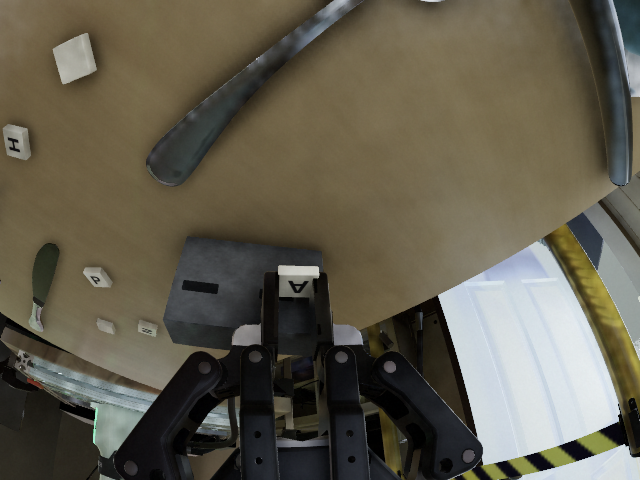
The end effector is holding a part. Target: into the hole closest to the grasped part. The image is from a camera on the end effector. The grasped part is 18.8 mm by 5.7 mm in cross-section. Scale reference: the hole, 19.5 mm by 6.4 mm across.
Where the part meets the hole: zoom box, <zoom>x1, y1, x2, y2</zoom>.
<zoom>240, 240, 360, 360</zoom>
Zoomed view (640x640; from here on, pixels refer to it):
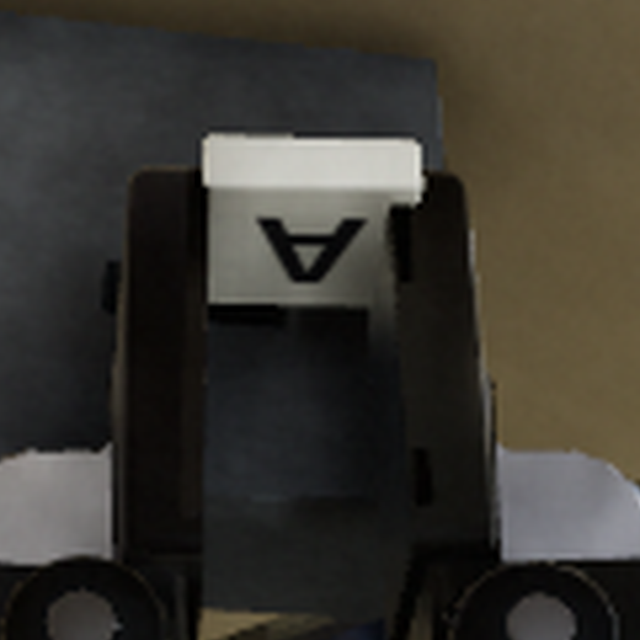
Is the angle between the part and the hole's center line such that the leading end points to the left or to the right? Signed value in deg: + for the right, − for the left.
6
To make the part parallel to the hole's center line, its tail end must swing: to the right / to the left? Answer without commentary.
right
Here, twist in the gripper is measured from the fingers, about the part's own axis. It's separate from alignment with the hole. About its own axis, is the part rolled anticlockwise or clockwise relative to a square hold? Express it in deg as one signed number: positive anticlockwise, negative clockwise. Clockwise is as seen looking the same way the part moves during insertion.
0
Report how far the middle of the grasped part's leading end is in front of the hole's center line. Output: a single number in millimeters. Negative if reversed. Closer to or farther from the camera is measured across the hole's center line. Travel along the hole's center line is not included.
0.7
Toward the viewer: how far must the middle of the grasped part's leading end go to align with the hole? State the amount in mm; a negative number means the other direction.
-0.7
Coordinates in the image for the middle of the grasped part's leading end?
(302, 283)
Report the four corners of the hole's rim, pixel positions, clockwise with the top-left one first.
(104, 258), (298, 276), (299, 329), (101, 312)
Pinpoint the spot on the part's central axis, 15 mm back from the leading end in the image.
(310, 187)
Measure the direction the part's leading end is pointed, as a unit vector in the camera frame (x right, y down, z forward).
[-0.11, 0.70, 0.71]
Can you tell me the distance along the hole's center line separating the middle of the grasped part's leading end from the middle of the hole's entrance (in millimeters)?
7.1 mm
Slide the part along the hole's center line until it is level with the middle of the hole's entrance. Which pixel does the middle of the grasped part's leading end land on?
(290, 322)
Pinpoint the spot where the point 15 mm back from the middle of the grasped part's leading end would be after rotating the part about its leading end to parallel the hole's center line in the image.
(330, 188)
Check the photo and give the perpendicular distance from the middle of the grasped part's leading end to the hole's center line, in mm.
9.2 mm
